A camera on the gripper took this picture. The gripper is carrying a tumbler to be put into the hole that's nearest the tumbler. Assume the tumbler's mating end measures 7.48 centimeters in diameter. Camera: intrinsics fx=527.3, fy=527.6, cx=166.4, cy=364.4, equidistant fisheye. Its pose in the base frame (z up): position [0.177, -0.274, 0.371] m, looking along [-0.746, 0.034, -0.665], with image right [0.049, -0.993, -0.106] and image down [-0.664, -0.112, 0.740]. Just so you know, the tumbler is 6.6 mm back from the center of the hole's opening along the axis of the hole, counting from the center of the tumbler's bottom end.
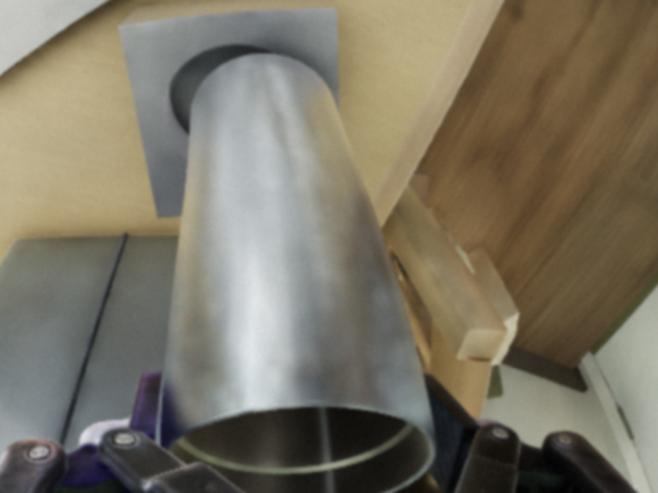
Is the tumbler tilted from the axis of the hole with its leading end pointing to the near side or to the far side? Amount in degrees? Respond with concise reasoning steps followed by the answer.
If it were straight, the tumbler would be seen about 21° from end-on
It's seen about 30° from end-on
Its rear end leans 30 - 21 = 9° to the far side, so its leading end points to the near side
=> Near side, 9°
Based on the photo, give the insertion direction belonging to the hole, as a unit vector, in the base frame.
[0.00, 0.00, -1.00]
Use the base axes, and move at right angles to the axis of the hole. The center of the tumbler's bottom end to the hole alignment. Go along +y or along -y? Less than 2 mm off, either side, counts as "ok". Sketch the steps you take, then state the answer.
Move right ≈ -13.2 mm, along [0.20, -0.98, 0.00]
Move to the far side ≈ 1.3 mm, along [-0.98, -0.20, 0.00]
y: -13.2 × -0.98 + 1.3 × -0.2 = 12.7 mm
=> +y
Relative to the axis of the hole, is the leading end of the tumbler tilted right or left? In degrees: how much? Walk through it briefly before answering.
Leading end at [263, 116]
50 mm back along its center line: [271, 171]
If it were straight, that would be at [268, 156]
The difference has a component of 1.7 px right
At about 2.26 px/mm, that's 1.7 / 2.26 = 0.8 mm
Its rear end leans asin(0.8 / 50) = 1° that way, so its leading end points left
=> Left, 1°
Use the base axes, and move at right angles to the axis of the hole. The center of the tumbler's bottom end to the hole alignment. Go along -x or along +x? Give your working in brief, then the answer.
Move right ≈ -13.2 mm, along [0.20, -0.98, 0.00]
Move to the far side ≈ 1.3 mm, along [-0.98, -0.20, 0.00]
x: -13.2 × 0.2 + 1.3 × -0.98 = -3.9 mm
=> -x
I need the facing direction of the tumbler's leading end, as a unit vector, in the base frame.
[0.15, 0.05, -0.99]
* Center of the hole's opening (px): [238, 115]
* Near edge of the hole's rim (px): [230, 44]
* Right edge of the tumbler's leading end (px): [334, 114]
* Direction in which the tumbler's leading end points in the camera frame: [0.07, -0.84, 0.55]
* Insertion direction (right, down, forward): [0.11, -0.74, 0.66]
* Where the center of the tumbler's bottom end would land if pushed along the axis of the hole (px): [262, 112]
